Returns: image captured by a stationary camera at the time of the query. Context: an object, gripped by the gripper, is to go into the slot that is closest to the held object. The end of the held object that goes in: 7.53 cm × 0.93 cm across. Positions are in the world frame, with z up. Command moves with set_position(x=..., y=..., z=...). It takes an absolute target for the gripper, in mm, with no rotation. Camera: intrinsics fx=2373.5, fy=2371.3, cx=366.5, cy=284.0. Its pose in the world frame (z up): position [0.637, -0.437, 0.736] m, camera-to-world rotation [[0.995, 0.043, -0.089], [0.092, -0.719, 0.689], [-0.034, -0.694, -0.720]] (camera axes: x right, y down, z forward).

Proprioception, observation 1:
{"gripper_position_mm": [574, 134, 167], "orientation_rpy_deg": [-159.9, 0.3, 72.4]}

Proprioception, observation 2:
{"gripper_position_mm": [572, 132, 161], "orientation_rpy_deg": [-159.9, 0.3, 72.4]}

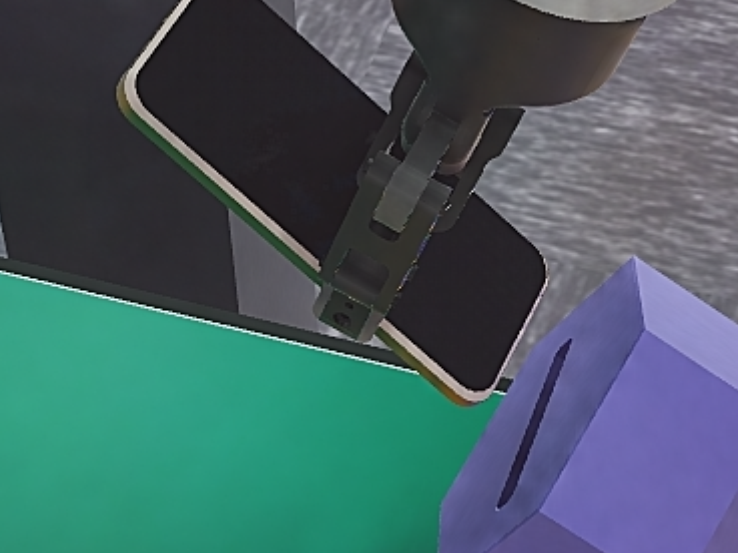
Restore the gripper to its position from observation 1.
set_position(x=574, y=134, z=167)

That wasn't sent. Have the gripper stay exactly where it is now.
set_position(x=572, y=132, z=161)
